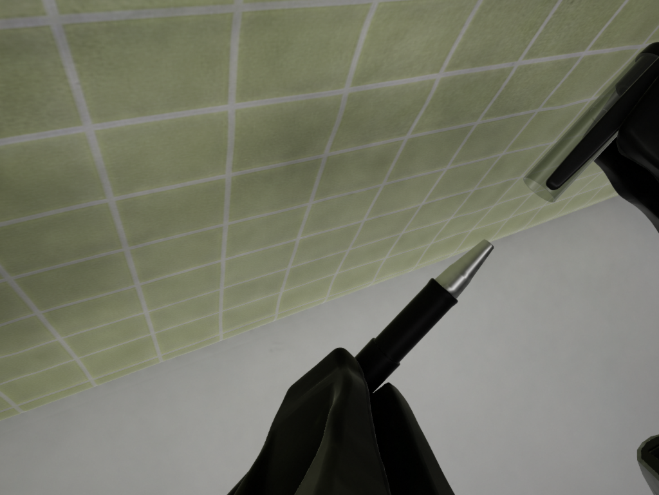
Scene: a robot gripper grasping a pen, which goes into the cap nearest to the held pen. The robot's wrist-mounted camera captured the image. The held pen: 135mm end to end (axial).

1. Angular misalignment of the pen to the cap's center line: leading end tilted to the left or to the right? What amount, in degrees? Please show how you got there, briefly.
Leading end at (489, 242)
30 mm back along its center line: (404, 331)
If it were straight, that would be at (405, 332)
The difference has a component of 1.0 px to the left
At about 4.13 px/mm, that's 1.0 / 4.13 = 0.2 mm
Its rear end leans asin(0.2 / 30) = 0° that way
=> 0°

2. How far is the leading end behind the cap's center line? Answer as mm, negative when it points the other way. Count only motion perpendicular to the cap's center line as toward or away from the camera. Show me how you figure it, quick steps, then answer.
Leading end at (489, 242), cap at (538, 189)
Gap along the axis ≈ 18.8 mm
Pushed straight in, it lands at (544, 184)
Its miss has a component of 8.5 px toward the viewer
Scale that way ≈ 1.13 px/mm
Offset = 8.5 / 1.13 = 7.5 mm
=> -7.5
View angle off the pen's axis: 83°
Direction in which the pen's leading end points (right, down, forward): [0.67, -0.74, -0.11]
